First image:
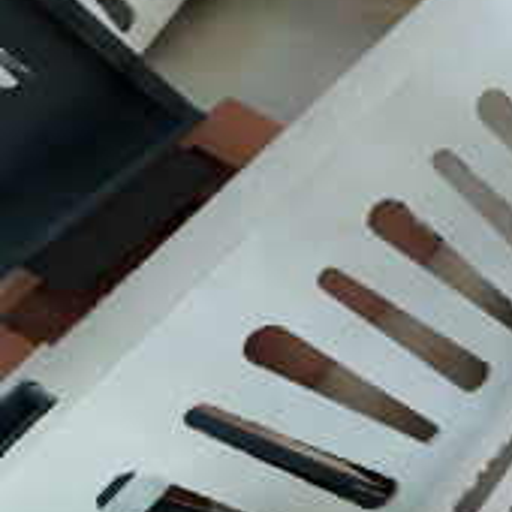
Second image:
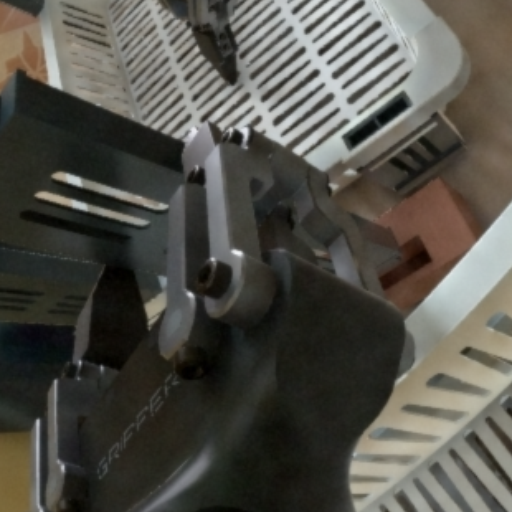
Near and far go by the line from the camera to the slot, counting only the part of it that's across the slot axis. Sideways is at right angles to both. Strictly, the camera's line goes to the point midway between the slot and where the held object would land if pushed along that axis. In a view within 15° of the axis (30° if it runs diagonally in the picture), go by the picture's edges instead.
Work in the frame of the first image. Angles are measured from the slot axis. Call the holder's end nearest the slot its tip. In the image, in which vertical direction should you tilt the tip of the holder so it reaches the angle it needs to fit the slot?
Up
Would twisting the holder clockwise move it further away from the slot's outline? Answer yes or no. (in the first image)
Yes
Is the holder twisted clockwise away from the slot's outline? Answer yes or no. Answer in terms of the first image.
Yes
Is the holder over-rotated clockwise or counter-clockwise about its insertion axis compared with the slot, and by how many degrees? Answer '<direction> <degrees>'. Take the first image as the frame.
clockwise 2
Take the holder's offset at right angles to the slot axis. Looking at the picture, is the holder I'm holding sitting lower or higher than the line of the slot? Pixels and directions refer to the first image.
higher
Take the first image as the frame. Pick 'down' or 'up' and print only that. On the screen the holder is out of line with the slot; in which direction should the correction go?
down
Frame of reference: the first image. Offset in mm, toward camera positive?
4.1 mm
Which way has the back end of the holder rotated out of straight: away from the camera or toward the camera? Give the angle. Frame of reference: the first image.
Toward the camera, 4°
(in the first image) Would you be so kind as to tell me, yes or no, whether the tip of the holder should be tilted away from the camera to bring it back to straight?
No
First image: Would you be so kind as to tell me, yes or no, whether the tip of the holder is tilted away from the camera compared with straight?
Yes
